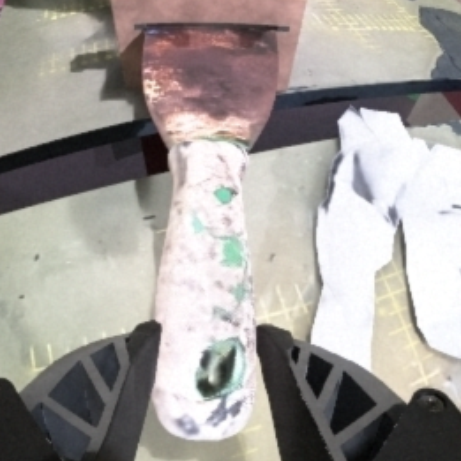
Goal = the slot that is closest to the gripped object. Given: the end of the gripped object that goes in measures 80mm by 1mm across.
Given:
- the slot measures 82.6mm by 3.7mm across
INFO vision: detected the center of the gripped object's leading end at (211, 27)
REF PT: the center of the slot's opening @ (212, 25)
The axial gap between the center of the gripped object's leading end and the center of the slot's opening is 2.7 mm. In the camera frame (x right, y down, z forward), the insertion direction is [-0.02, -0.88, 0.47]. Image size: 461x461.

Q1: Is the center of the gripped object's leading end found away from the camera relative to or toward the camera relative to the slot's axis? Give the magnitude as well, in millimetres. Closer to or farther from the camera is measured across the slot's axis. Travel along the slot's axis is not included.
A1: away, 0.2 mm

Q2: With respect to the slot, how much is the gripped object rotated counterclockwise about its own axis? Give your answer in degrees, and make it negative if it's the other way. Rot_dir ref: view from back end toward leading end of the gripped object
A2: -1

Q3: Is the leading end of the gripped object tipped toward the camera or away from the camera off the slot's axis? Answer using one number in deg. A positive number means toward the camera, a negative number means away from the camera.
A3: -1

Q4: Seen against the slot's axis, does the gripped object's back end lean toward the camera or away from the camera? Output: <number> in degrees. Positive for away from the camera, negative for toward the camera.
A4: -1

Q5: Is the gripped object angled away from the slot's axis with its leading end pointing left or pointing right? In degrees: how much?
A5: right, 1°

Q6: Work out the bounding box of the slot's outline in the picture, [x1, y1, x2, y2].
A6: [145, 24, 278, 30]

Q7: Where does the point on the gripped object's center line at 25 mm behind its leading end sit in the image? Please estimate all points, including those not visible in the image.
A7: (211, 48)

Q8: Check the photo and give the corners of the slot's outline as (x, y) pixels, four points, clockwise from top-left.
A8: (145, 24), (278, 26), (277, 30), (146, 28)

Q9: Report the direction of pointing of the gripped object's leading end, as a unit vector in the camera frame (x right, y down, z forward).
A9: [0.00, -0.87, 0.49]

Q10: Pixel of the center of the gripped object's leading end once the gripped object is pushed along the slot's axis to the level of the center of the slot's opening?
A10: (211, 25)
